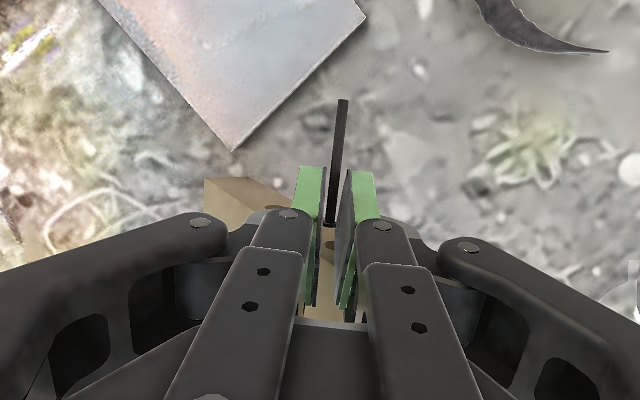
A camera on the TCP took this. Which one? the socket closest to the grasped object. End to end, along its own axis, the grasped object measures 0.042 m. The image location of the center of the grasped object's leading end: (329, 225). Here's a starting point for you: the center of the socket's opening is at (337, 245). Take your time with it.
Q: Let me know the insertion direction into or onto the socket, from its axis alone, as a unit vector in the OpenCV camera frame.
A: [-0.10, 0.96, 0.25]

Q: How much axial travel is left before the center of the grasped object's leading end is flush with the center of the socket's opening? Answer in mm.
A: 12.3 mm

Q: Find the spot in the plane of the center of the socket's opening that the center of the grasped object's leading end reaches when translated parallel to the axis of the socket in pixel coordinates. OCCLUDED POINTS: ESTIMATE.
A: (325, 259)

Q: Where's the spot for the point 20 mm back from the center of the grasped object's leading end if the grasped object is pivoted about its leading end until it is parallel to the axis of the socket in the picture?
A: (335, 167)

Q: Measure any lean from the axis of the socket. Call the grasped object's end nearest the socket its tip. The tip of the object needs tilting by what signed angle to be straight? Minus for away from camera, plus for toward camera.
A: -2.3°

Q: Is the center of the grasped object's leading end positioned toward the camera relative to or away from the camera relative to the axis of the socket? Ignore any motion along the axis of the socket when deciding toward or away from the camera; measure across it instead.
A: Toward

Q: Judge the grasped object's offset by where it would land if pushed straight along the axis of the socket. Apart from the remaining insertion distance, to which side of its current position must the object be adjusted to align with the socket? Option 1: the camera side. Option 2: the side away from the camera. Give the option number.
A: 2
